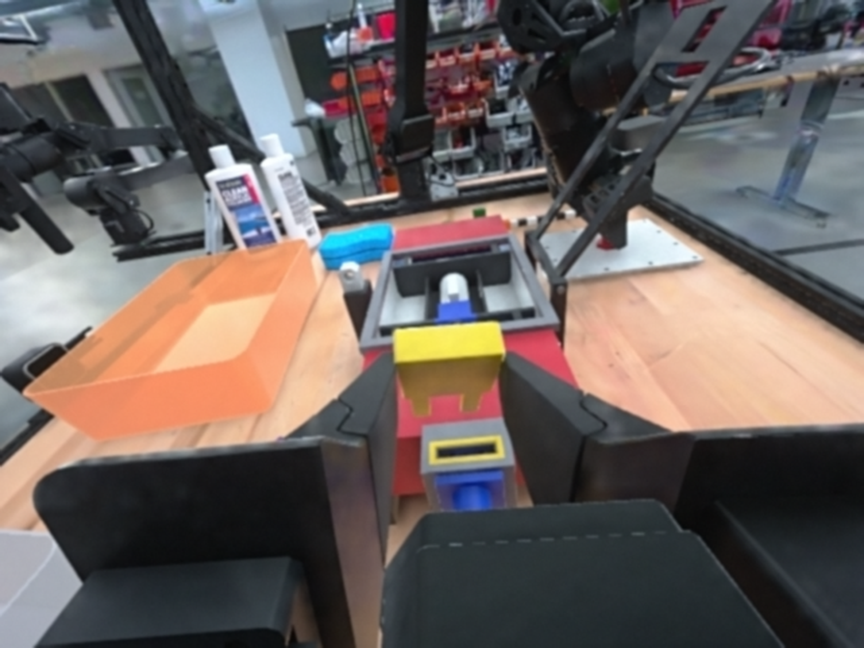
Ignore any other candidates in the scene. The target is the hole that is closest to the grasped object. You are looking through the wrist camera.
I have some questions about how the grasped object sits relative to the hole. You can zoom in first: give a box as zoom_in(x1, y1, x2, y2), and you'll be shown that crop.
zoom_in(330, 260, 600, 530)
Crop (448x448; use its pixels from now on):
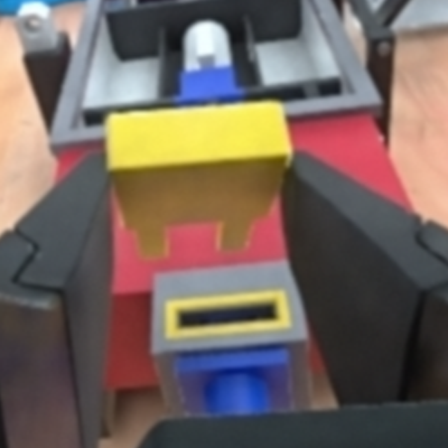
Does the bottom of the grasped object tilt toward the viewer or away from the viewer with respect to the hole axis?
Away
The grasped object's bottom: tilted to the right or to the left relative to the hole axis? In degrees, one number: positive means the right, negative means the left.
-5
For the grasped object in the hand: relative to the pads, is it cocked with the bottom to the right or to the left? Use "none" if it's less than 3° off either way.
none
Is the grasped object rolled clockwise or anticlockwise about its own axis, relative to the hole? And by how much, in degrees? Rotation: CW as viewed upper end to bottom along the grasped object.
3° anticlockwise
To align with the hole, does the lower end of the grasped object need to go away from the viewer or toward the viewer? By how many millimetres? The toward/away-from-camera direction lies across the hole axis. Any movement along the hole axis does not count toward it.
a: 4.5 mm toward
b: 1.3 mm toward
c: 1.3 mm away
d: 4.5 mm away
c
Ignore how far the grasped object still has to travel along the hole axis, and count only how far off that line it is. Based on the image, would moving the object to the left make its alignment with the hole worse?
Yes
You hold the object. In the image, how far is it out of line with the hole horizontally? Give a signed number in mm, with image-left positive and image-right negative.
+5.9 mm
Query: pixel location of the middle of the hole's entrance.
(226, 313)
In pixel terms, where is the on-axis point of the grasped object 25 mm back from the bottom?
(193, 214)
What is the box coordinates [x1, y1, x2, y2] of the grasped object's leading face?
[143, 243, 241, 261]
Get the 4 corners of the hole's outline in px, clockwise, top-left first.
(176, 308), (276, 299), (279, 319), (176, 328)
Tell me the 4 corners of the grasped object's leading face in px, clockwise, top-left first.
(143, 251), (239, 243), (241, 252), (143, 261)
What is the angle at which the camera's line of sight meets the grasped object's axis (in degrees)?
18
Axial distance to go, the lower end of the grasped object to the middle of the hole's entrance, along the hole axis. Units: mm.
28.7 mm
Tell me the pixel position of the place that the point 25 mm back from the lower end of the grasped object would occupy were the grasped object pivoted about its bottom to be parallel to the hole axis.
(177, 178)
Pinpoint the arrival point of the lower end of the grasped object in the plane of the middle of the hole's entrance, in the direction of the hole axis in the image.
(206, 321)
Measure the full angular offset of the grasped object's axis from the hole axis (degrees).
25
